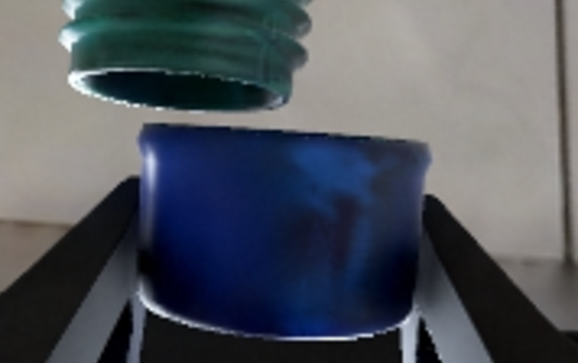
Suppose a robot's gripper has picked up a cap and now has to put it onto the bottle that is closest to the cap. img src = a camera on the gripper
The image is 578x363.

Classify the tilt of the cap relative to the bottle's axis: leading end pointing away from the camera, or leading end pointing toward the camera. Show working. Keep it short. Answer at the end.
If it were straight, the cap would be seen about 82° from end-on
It's seen about 91° from end-on
Its rear end leans 91 - 82 = 9° away from the camera, so its leading end points toward the camera
Final answer: toward
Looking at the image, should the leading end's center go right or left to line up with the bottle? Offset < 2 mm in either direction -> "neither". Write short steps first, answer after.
Leading end at [285, 132], bottle at [180, 93]
Gap along the axis ≈ 3.9 mm
Pushed straight on, it lands at [287, 100]
Its miss has a component of 107.2 px right
Scale that way ≈ 8.22 px/mm
Offset = 107.2 / 8.22 = 13.0 mm
Final answer: left
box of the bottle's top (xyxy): [66, 68, 290, 113]
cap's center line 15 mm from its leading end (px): [277, 261]
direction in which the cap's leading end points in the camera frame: [0.07, -0.99, 0.14]
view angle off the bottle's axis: 80 degrees
